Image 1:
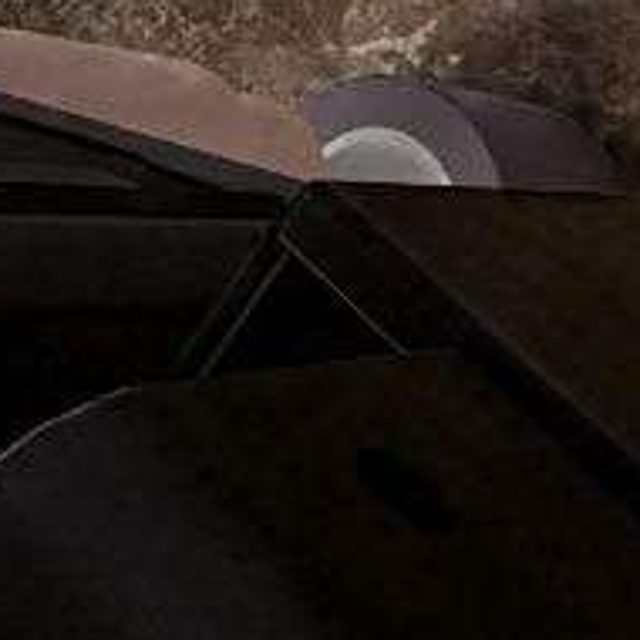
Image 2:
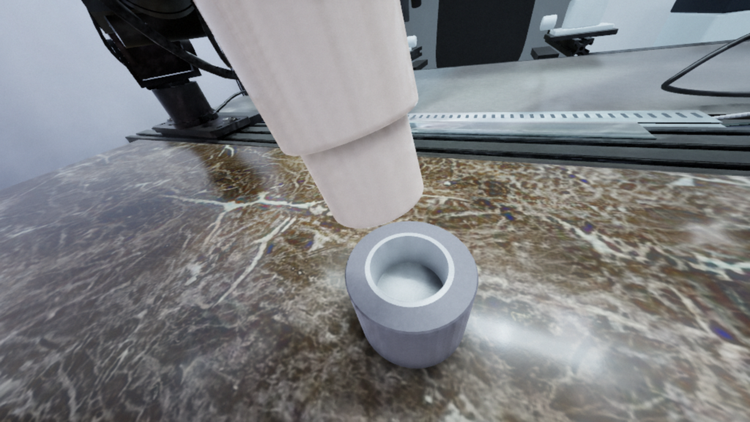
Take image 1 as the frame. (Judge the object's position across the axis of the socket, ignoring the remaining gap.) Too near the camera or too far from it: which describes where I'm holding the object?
Too near the camera.

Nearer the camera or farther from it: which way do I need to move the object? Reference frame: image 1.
Farther from it.

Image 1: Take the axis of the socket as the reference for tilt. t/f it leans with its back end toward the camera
true

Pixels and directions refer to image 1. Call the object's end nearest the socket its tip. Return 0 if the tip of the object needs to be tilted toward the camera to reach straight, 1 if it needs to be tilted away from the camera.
0

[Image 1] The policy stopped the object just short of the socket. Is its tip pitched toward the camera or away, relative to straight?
Its tip is pitched away from the camera.

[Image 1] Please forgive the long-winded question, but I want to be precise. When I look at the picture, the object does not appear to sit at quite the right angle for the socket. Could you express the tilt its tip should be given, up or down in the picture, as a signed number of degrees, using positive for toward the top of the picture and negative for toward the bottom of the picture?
-3°

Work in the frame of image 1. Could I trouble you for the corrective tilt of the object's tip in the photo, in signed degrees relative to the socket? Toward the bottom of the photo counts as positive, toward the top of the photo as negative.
+3°

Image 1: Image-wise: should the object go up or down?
Down

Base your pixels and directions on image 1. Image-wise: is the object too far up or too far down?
Too far up

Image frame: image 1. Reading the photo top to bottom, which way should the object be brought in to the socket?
Toward the bottom
